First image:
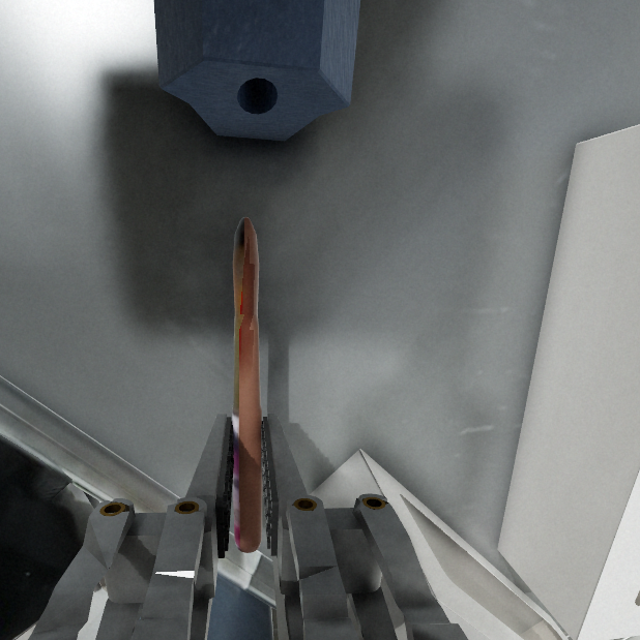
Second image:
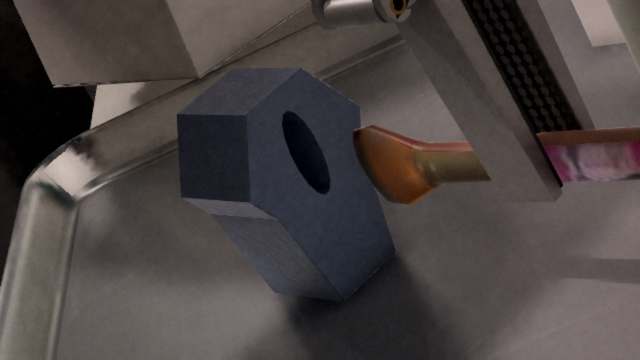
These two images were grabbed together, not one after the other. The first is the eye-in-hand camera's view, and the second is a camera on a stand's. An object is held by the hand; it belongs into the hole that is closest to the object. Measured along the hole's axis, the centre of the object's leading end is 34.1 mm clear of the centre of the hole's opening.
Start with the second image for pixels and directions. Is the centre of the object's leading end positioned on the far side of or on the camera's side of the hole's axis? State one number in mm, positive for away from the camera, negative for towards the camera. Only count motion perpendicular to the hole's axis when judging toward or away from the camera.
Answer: -1.4
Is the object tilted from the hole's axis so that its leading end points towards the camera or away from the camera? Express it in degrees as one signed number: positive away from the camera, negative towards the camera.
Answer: 1
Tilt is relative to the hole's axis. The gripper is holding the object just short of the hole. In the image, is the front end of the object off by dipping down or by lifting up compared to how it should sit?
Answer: down
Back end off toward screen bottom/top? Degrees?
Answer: Toward screen top, 4°
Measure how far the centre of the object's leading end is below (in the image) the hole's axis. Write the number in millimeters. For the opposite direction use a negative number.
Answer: 3.9
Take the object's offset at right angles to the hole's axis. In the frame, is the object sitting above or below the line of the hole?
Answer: Below
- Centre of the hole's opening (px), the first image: [257, 98]
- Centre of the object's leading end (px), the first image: [245, 220]
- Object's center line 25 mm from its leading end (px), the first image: [246, 293]
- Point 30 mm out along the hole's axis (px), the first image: [255, 207]
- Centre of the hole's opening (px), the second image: [306, 153]
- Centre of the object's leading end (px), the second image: [365, 166]
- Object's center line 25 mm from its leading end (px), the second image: [413, 164]
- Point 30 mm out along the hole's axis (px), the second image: [361, 155]
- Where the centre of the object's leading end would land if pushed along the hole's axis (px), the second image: [302, 164]
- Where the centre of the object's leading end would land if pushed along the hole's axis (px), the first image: [246, 99]
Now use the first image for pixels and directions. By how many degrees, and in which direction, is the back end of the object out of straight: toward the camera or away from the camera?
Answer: 4°, toward the camera
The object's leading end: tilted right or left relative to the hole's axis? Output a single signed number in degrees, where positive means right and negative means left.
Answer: -1
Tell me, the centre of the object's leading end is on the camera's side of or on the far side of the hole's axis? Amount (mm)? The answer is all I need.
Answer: 2.2 mm to the far side
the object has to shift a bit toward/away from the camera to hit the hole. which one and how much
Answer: toward, 2.2 mm
